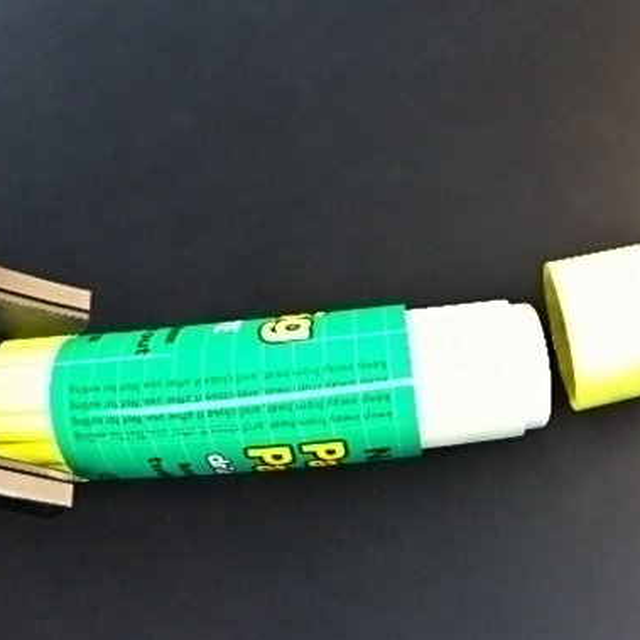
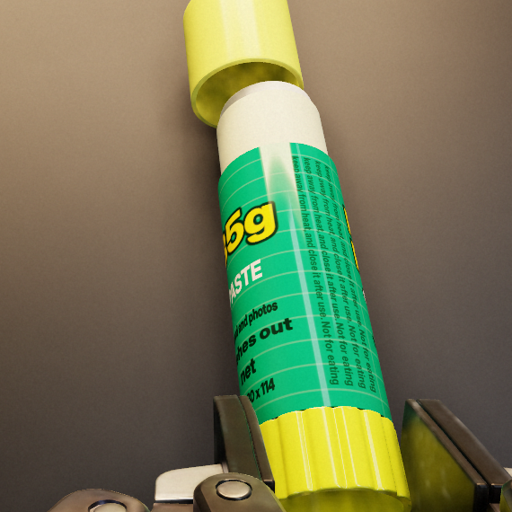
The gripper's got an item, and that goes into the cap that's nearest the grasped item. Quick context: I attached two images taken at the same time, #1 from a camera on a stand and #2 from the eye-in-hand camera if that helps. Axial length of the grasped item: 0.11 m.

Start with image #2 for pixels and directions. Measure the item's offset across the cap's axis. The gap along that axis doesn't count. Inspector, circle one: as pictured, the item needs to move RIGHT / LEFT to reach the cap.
Left
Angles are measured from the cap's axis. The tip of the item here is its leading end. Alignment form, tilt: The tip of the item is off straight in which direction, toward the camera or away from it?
The tip is off straight by 9° away from the camera.
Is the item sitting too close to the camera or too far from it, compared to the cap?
Too far
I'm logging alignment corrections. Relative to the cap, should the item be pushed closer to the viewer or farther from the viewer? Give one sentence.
It should be pushed closer to the viewer.
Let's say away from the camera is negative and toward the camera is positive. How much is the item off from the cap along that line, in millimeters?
-1.7 mm
